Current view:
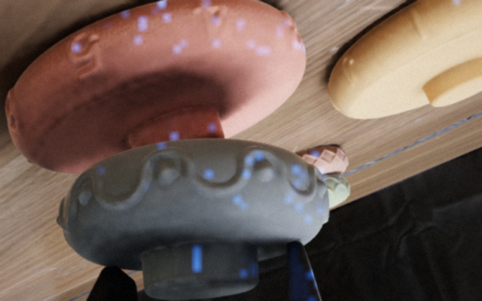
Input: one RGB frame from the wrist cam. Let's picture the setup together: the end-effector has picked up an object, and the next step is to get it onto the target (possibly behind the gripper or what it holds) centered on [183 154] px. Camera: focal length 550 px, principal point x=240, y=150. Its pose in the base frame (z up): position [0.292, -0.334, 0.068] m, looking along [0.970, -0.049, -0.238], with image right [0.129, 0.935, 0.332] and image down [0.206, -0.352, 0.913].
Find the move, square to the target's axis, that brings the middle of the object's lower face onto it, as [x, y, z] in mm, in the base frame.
[20.9, -3.9, 0.0]

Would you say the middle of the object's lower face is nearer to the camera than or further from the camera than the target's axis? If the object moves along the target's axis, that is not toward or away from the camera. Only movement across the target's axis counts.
Nearer

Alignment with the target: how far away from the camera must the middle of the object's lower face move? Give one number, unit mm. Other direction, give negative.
+21.2

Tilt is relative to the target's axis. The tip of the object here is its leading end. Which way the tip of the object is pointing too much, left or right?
It points too much to the right.

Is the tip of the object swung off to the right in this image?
Yes.

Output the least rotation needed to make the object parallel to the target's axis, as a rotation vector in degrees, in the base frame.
[-13, 10, 0]

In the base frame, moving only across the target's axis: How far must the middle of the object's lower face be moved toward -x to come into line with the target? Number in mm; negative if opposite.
-20.9

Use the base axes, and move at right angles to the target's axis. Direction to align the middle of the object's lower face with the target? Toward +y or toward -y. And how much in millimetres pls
-y, 3.9 mm

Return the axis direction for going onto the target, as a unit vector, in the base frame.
[0.00, 0.00, -1.00]

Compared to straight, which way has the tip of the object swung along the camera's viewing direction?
Away from the camera

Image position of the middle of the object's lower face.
x=195, y=181

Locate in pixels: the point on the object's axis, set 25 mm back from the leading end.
x=202, y=285

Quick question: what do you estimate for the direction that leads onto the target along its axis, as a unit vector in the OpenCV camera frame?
[-0.33, -0.91, 0.24]

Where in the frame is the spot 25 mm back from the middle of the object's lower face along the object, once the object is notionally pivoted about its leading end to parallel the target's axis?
x=228, y=281

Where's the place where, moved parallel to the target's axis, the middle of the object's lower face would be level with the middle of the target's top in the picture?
x=178, y=132

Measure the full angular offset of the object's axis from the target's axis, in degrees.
16°
